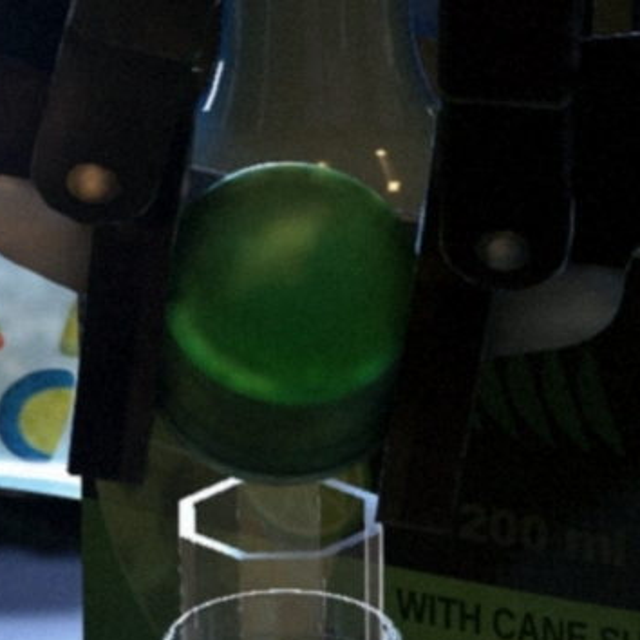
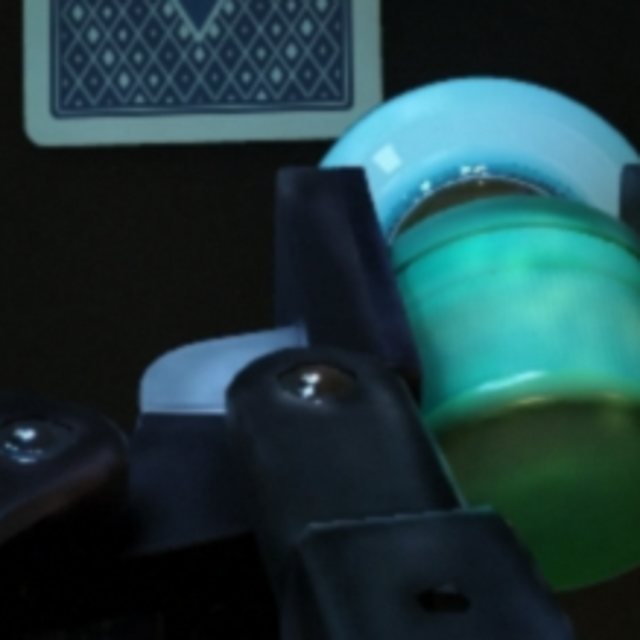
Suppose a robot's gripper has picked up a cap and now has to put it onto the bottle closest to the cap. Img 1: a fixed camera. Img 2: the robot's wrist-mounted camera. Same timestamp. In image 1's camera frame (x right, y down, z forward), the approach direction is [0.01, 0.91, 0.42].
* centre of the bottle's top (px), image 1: (279,516)
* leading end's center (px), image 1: (279,365)
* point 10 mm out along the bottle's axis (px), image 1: (278,420)
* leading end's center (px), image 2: (504,307)
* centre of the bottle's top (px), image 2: (497,297)
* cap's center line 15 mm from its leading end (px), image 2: (536,445)
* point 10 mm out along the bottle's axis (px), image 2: (500,304)
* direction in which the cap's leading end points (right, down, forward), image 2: [-0.01, -0.63, 0.77]
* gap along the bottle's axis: 16 mm
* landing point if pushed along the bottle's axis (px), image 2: (498,297)
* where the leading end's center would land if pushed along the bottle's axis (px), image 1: (281,516)
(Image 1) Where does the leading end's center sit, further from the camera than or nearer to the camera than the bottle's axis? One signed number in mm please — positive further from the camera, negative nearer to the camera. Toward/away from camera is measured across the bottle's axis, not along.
0
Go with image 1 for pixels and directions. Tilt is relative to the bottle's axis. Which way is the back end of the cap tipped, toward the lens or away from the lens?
Toward the lens
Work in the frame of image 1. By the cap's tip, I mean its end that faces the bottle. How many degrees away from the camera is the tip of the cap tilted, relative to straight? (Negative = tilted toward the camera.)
42°
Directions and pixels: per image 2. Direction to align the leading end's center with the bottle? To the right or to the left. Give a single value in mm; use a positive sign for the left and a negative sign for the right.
0
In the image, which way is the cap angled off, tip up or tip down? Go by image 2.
Tip up
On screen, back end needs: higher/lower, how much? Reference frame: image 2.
Higher, 42°
